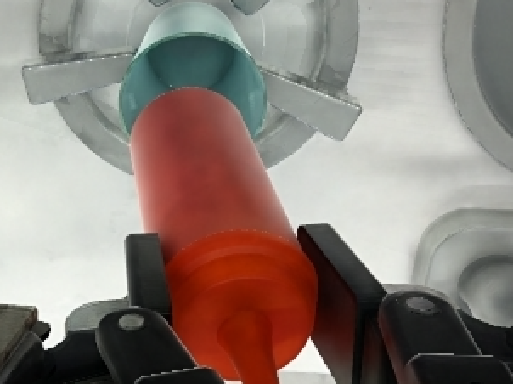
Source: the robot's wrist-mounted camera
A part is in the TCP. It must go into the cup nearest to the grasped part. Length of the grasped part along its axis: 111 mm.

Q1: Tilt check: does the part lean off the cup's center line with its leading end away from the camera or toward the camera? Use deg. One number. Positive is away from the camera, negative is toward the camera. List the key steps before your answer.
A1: If it were straight, the part would be seen about 23° from end-on
It's seen about 25° from end-on
Its back end leans 25 - 23 = 2° away from the camera, so its leading end points toward the camera
Answer: -2
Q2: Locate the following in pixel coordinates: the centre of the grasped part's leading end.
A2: (187,140)
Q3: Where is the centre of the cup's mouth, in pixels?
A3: (191,104)
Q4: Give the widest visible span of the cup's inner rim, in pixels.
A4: 142
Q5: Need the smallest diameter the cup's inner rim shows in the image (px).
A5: 131
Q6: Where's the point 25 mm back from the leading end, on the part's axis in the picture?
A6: (198,178)
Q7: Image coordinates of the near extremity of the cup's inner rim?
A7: (189,34)
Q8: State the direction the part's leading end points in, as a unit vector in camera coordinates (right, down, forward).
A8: [-0.01, -0.50, 0.86]
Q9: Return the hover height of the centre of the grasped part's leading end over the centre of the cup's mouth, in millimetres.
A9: 29.0
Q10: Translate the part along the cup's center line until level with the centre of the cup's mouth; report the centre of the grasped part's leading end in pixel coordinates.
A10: (186,107)
